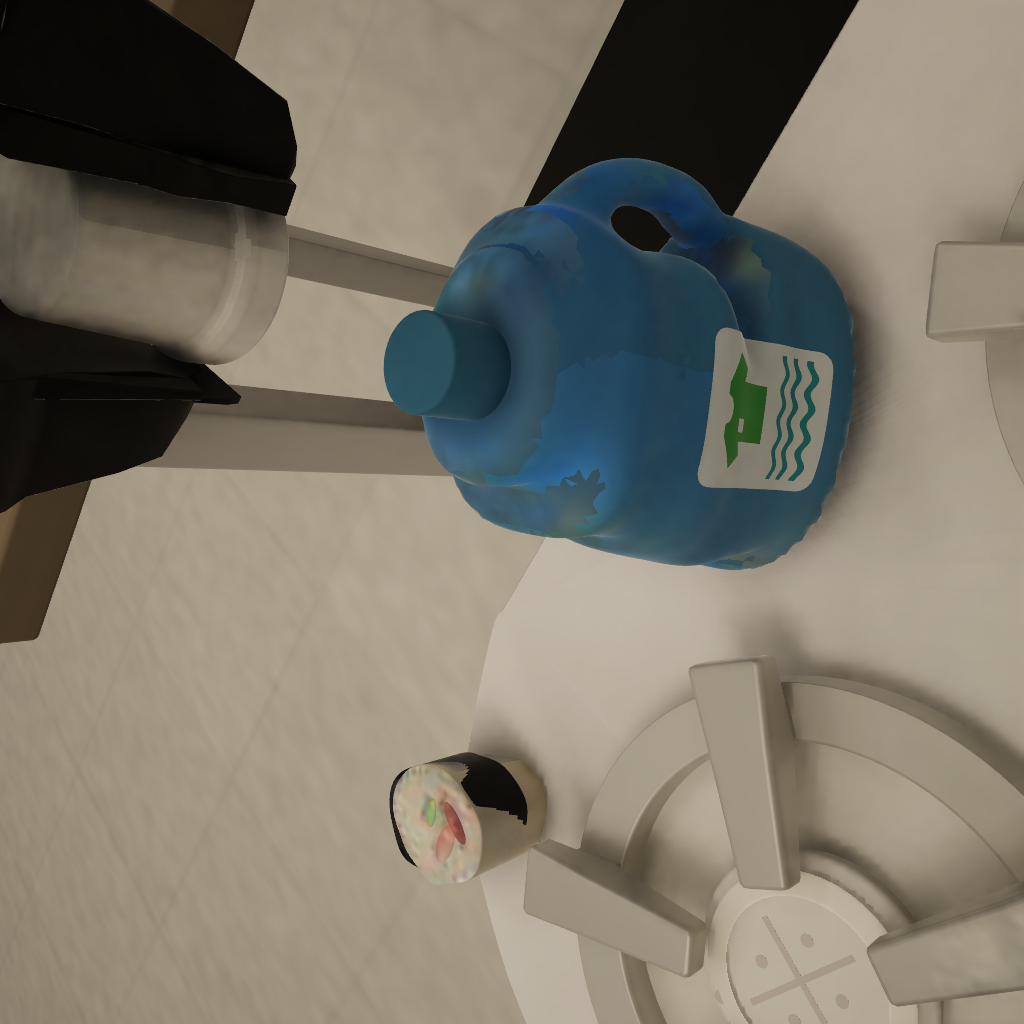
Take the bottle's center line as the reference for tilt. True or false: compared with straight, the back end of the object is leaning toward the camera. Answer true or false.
true
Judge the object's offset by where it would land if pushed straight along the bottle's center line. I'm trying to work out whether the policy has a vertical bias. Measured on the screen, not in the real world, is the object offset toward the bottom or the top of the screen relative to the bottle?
Top
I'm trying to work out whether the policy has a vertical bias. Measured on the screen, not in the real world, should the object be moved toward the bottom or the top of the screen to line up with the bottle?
Bottom
